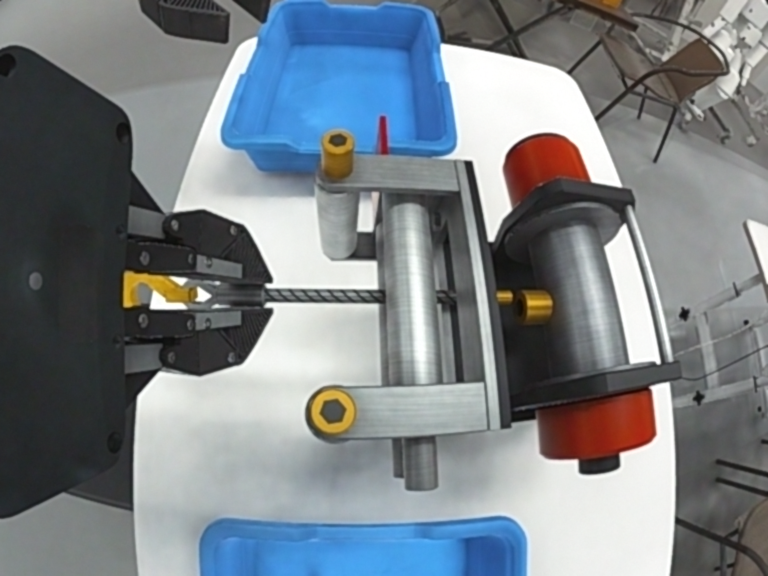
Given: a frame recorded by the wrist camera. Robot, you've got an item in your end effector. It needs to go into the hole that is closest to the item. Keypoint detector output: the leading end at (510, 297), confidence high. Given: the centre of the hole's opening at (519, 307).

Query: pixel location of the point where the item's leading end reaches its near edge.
(513, 297)
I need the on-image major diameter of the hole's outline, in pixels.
16 px
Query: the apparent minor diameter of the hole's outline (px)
7 px
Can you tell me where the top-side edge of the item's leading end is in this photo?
(510, 290)
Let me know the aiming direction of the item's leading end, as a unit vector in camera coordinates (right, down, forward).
[0.99, 0.01, 0.10]
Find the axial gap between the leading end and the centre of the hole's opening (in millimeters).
4 mm
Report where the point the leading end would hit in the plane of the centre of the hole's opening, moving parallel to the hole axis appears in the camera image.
(516, 297)
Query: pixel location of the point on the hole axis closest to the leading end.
(513, 307)
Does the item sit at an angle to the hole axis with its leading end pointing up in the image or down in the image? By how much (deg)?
0°
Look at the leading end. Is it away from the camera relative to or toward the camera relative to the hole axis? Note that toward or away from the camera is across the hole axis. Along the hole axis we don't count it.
Away
